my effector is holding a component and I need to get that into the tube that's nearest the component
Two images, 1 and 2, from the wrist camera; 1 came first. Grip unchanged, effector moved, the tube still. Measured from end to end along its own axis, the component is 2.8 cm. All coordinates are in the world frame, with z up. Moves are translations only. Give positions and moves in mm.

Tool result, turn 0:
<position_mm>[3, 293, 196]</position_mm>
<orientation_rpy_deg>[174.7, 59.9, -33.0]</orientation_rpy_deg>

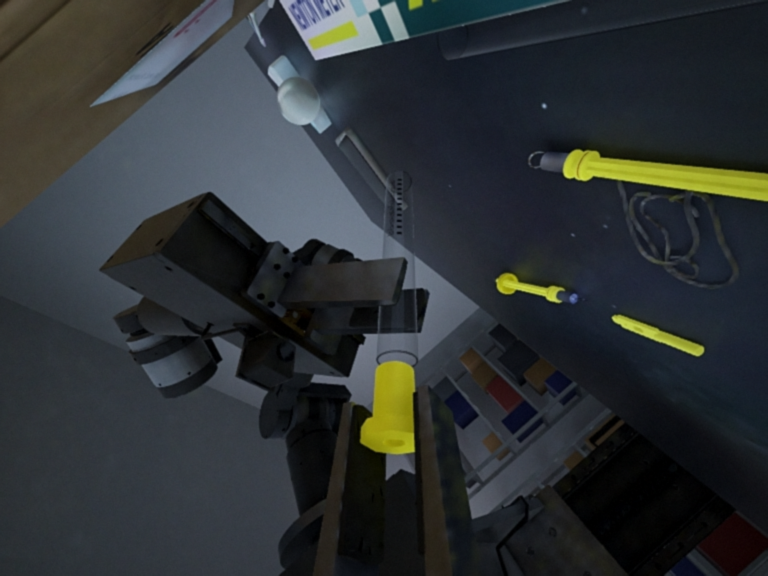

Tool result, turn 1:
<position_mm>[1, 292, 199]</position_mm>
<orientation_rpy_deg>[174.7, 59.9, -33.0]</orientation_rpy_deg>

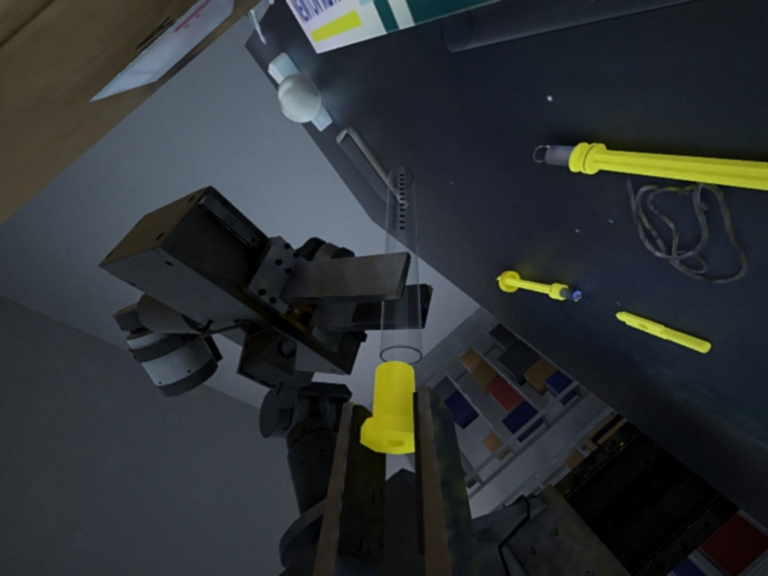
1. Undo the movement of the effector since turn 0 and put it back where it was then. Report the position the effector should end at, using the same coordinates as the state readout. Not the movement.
[3, 293, 196]
